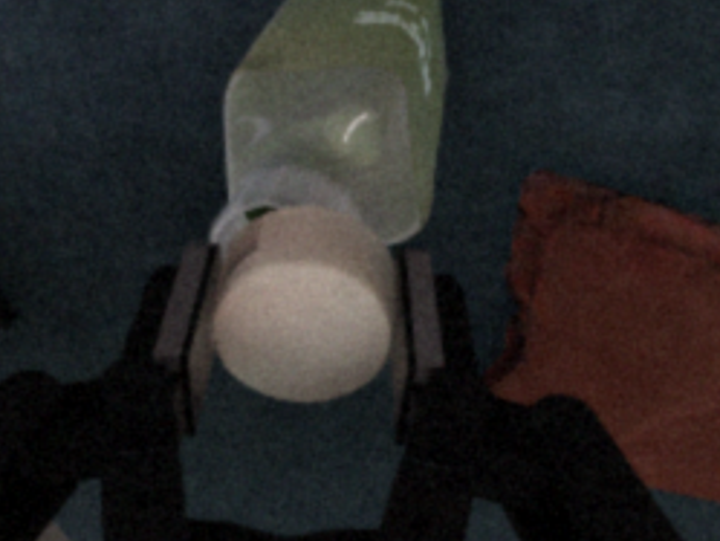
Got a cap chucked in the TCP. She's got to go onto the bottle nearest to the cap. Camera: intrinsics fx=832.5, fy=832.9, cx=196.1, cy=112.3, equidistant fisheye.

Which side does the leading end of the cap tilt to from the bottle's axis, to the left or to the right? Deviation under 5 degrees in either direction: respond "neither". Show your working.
Leading end at [307, 280]
20 mm back along its center line: [301, 338]
If it were straight, that would be at [282, 339]
The difference has a component of 16.2 px to the right
At about 4.94 px/mm, that's 16.2 / 4.94 = 3.3 mm
Its back end leans asin(3.3 / 20) = 9° that way, so its leading end points to the left
=> left
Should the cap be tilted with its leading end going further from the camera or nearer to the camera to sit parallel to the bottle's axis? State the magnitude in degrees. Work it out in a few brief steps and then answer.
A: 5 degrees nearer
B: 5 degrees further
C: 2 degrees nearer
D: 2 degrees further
If it were straight, the cap would be seen about 41° from end-on
It's seen about 36° from end-on
Its back end leans 41 - 36 = 5° nearer to the camera, so its leading end points further from the camera
=> A
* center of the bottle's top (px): [277, 262]
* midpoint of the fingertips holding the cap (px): [305, 295]
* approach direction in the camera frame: [0.36, -0.44, 0.82]
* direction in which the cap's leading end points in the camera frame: [0.18, -0.41, 0.89]
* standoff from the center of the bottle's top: 3.9 mm
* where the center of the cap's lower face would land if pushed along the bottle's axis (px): [312, 270]
